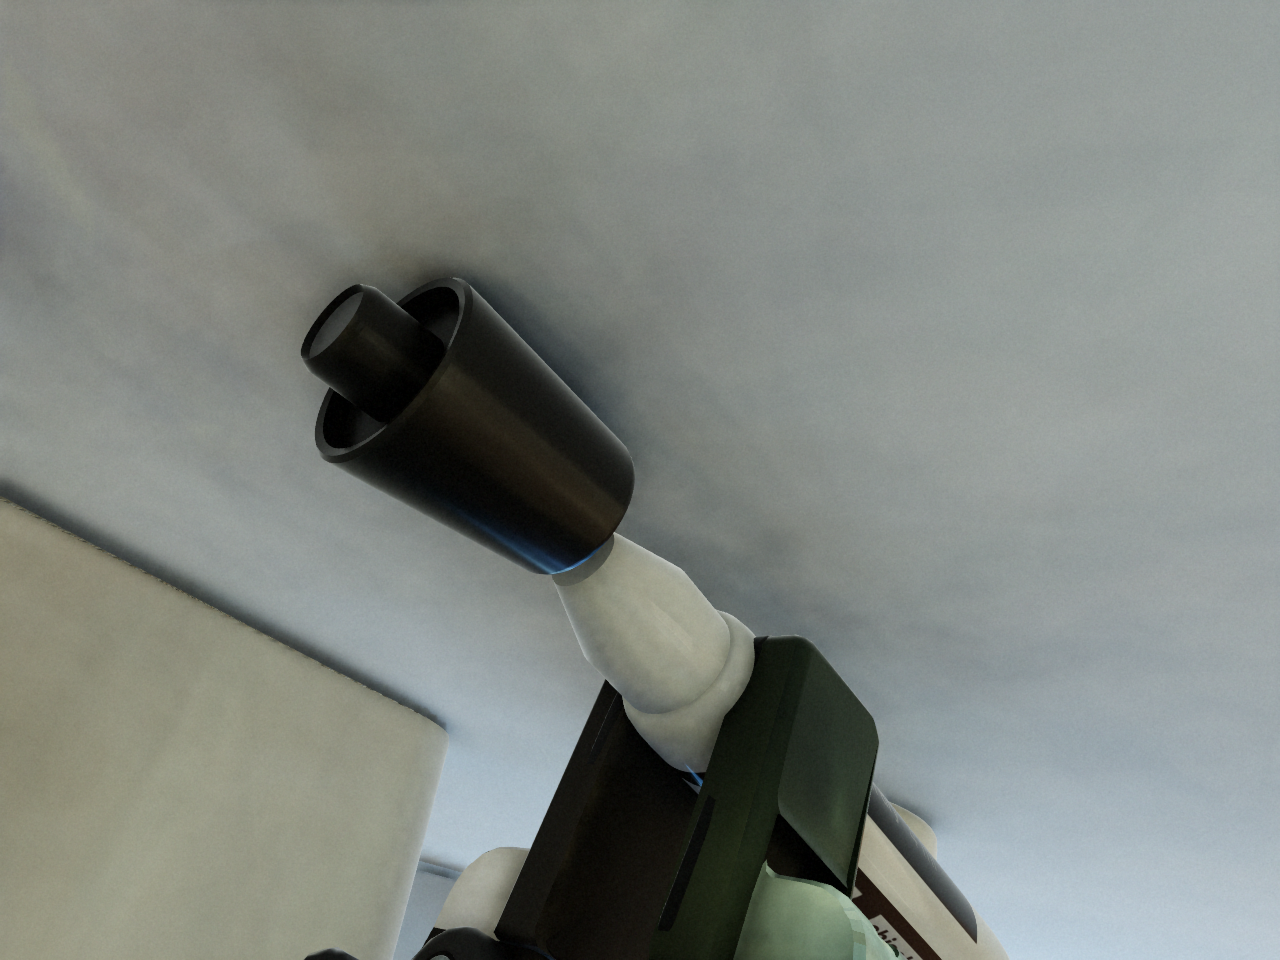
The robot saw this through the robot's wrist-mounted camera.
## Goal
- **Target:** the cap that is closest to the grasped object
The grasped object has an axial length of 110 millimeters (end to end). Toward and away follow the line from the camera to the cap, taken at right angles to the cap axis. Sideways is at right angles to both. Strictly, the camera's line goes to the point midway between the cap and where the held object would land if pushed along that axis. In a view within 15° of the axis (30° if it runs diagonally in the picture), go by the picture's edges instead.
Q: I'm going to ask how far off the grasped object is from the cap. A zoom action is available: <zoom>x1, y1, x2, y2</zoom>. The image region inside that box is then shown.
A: <zoom>410, 320, 790, 700</zoom>
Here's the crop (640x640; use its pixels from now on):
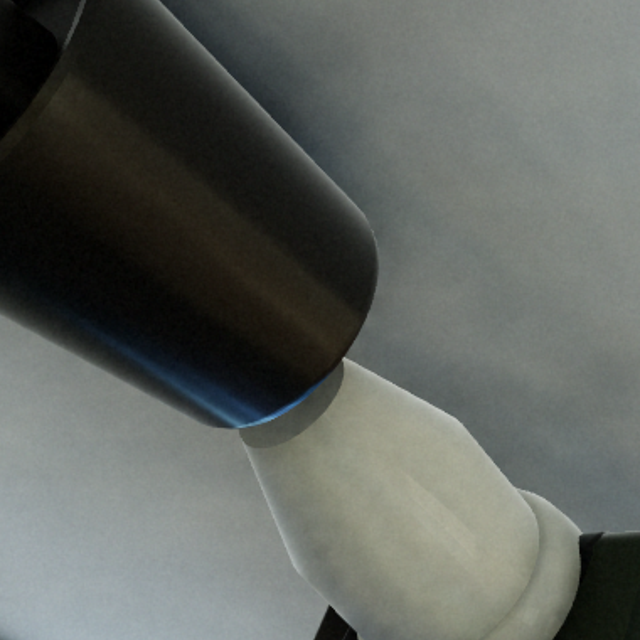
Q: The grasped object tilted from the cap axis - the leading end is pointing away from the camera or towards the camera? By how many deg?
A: Away, 6°
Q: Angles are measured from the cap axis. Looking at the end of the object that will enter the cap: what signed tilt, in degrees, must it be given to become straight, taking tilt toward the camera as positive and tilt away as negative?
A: 6°
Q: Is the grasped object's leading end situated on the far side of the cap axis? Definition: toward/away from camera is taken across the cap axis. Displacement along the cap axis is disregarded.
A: Yes
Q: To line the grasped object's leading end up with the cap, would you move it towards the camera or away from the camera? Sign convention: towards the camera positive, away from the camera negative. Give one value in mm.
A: 2.3
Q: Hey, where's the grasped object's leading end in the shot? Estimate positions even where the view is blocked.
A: [290, 397]
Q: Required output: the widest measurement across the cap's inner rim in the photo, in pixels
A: 249 px
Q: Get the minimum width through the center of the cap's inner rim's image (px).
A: 142 px
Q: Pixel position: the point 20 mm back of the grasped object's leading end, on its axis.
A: [457, 583]
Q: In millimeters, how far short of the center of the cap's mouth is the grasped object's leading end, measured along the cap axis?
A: 6.1 mm
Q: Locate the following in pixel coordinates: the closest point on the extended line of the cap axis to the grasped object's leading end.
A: [343, 363]
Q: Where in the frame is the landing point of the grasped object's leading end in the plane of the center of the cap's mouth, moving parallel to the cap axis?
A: [224, 349]
